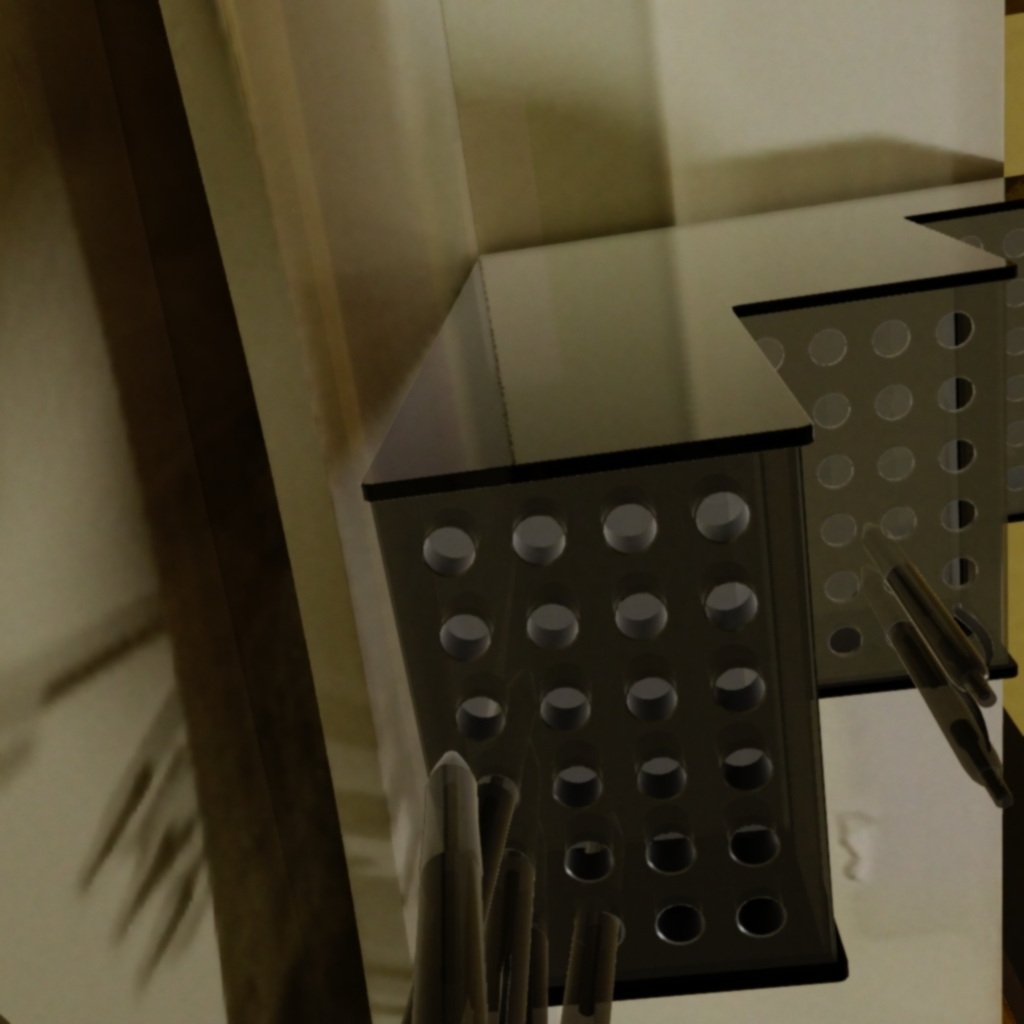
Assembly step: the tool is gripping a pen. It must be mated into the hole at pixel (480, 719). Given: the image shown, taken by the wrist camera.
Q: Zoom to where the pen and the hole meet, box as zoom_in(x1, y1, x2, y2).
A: zoom_in(360, 640, 600, 880)
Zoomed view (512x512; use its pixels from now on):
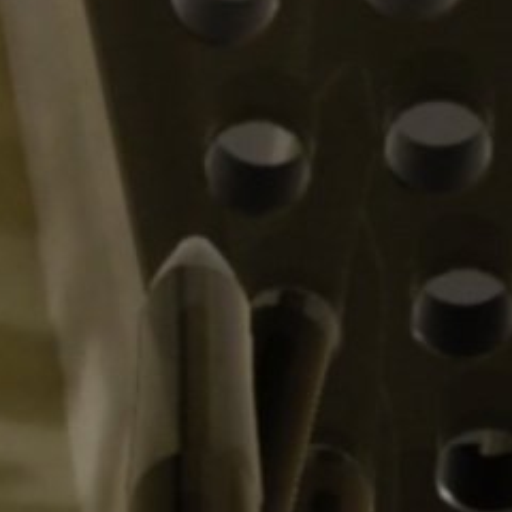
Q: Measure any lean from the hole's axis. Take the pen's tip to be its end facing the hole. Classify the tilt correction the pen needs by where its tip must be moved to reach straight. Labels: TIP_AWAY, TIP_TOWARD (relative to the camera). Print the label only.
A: TIP_TOWARD
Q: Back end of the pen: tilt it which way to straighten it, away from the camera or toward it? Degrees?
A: Away from the camera, 12°
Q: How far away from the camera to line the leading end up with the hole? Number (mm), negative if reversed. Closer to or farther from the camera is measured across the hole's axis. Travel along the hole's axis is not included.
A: -5.9
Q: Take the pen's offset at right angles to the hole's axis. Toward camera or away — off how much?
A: 5.9 mm away from the camera.
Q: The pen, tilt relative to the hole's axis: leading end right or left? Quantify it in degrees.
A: Left, 4°
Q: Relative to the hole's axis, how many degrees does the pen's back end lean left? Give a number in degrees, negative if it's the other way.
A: -4
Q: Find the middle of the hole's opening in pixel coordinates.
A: [257, 169]
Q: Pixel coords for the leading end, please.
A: [195, 250]
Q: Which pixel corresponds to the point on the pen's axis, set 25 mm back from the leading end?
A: [195, 353]
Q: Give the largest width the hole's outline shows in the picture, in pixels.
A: 104 px
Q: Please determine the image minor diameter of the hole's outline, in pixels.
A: 90 px
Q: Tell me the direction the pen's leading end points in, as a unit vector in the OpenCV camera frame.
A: [-0.05, -0.17, 0.98]
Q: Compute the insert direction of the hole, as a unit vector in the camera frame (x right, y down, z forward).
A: [0.06, -0.35, 0.94]
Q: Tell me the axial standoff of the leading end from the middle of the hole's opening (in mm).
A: 8.1 mm
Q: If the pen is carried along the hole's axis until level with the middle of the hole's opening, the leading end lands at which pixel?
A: [204, 208]
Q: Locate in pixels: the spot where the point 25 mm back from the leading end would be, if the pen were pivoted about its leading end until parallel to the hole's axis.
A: [165, 398]
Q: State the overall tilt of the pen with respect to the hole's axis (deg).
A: 12°
